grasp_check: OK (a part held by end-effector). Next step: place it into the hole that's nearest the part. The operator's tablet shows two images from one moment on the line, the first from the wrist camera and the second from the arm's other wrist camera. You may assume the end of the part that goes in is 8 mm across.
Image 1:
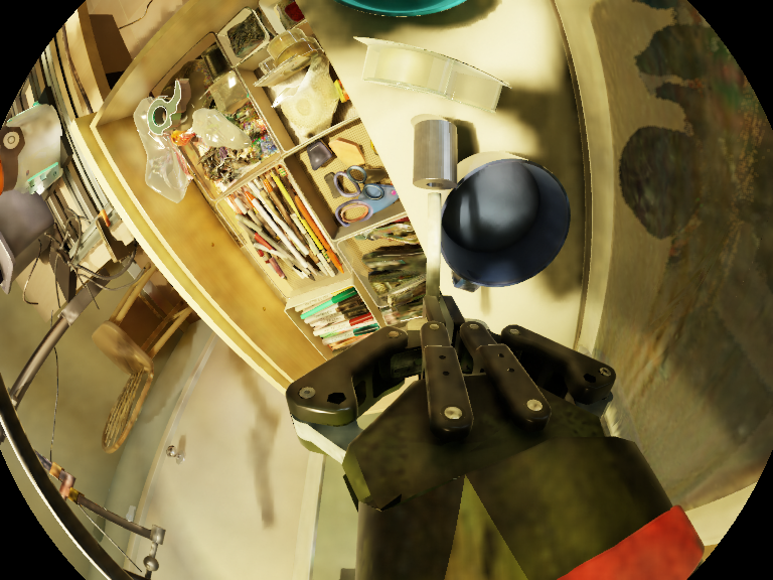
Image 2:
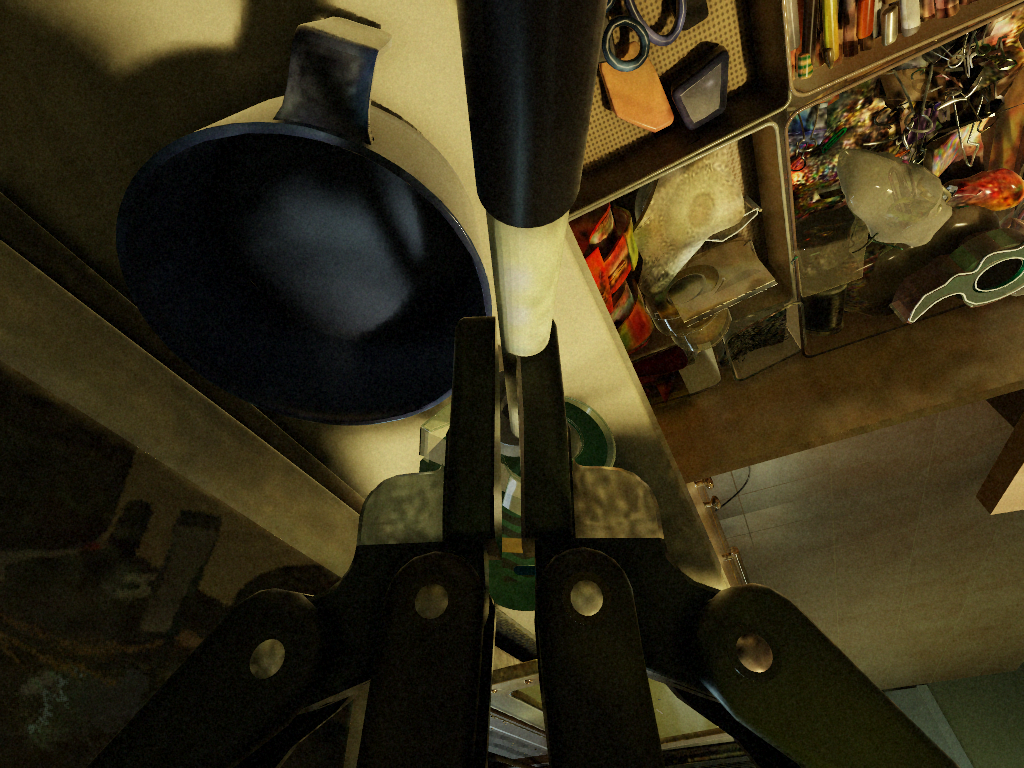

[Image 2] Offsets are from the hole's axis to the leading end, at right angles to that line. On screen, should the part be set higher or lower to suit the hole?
higher

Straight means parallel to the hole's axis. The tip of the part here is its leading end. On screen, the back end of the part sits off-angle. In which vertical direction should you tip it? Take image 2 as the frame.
Down

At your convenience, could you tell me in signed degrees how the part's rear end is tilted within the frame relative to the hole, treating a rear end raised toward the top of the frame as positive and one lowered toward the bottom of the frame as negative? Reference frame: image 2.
+2°

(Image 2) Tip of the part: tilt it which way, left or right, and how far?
2° to the left

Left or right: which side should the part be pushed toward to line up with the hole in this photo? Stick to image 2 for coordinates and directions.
left

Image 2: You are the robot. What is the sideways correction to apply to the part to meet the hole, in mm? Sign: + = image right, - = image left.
-1.8 mm
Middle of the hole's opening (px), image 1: [434, 184]
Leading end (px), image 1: [434, 193]
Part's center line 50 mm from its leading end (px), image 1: [433, 279]
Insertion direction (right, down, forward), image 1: [0.04, -0.99, -0.11]
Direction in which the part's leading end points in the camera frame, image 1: [0.01, -0.99, -0.15]
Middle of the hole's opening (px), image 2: [516, 406]
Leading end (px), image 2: [522, 426]
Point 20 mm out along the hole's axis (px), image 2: [518, 393]
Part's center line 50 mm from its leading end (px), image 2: [523, 385]
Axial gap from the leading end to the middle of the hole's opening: 7.5 mm
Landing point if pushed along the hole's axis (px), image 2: [522, 430]
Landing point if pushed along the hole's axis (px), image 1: [434, 181]

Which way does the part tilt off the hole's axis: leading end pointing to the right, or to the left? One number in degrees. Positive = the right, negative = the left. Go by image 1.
-1

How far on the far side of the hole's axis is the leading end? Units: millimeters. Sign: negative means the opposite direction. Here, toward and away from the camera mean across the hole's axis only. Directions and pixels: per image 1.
-8.5

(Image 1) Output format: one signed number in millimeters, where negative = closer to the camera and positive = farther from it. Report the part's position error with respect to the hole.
-8.5
